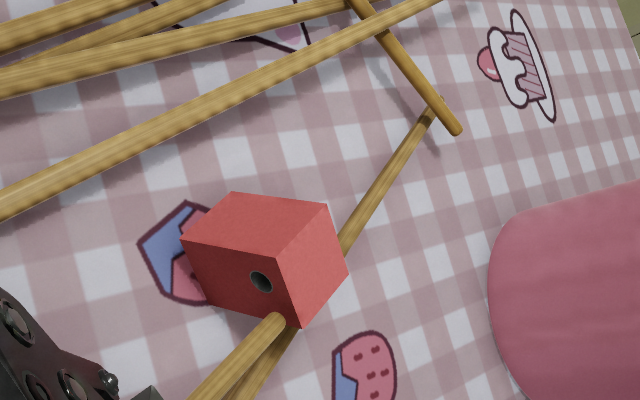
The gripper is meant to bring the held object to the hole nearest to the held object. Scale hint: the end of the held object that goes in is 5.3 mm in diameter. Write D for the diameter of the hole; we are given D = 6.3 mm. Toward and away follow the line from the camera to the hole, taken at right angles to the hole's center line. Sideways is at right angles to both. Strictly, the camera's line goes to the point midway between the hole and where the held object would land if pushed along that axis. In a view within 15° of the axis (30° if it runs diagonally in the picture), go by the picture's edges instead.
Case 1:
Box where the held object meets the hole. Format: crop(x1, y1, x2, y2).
crop(200, 220, 380, 400)
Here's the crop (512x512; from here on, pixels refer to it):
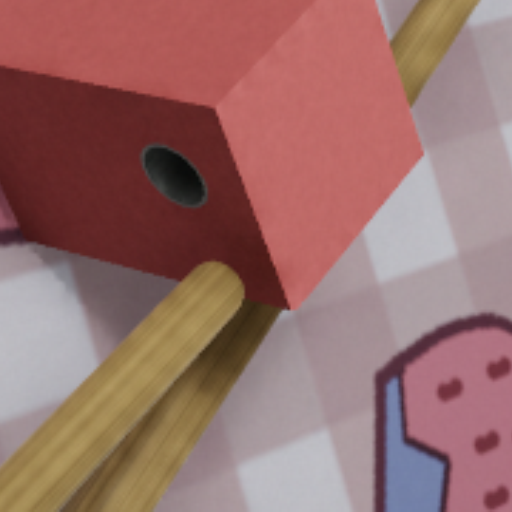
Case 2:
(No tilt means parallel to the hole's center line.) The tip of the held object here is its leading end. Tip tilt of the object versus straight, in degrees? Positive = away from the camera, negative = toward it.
+11°
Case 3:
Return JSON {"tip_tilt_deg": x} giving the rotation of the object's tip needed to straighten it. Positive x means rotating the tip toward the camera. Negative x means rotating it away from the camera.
{"tip_tilt_deg": 11}
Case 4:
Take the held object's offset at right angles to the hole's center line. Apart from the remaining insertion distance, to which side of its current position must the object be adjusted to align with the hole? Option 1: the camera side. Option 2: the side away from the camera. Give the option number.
1
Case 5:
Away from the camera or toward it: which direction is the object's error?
Away from the camera.
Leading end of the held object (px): (224, 280)
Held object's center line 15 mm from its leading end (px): (128, 382)
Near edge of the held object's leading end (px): (238, 266)
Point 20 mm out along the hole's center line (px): (27, 332)
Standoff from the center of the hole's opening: 2.3 mm
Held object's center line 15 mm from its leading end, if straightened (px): (119, 401)
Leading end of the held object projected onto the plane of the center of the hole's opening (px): (239, 263)
